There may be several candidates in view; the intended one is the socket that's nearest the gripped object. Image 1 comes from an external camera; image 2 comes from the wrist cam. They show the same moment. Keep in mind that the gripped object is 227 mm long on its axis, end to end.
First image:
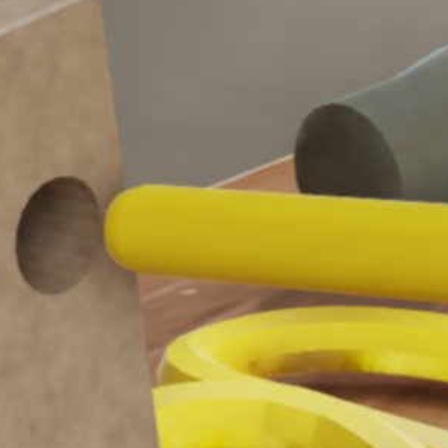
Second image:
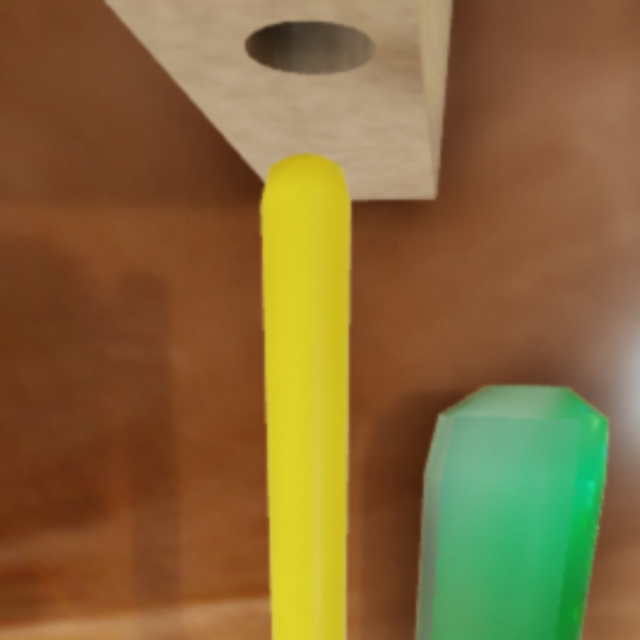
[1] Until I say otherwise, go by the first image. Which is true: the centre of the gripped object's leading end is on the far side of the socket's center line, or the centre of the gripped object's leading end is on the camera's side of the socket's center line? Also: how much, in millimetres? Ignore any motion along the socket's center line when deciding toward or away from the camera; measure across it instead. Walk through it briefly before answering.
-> The first image: leading end at (122, 227), socket at (59, 235)
The second image: leading end at (305, 161), socket at (310, 49)
Let g be the gap along the axis, d the offset away from the first image's camera, and s the offset downward in the first image
s ≈ -1.9 mm
In the first image it looks 5.3 mm out along the axis: 0.74 g + 0.67 d = 5.3
In the second image it looks -0.3 mm across the axis (right is positive): 0.95 d - 0.32 s = -0.3
Solving: g = 8.0 mm, d = -1.0 mm
Answer: camera's side, 1.0 mm
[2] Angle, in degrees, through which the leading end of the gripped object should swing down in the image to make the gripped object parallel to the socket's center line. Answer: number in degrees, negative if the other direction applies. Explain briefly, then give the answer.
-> Leading end at (122, 227)
20 mm back along its center line: (300, 242)
If it were straight, that would be at (298, 265)
The difference has a component of 22.2 px up in the image
At about 11.94 px/mm, that's 22.2 / 11.94 = 1.9 mm
Its tail end leans asin(1.9 / 20) = 5° that way, so its leading end points down in the image
Answer: -5
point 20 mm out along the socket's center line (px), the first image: (227, 272)
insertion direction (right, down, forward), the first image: [-0.75, -0.19, 0.63]
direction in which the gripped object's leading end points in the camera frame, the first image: [-0.76, -0.10, 0.65]
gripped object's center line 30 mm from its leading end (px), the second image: (304, 521)
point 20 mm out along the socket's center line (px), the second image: (306, 323)
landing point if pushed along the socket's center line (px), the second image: (307, 39)
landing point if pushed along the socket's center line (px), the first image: (56, 213)
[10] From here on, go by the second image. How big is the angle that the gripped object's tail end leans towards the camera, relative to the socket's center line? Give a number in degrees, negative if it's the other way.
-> 5
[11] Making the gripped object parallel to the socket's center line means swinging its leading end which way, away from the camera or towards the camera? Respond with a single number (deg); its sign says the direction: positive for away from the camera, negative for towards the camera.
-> -5
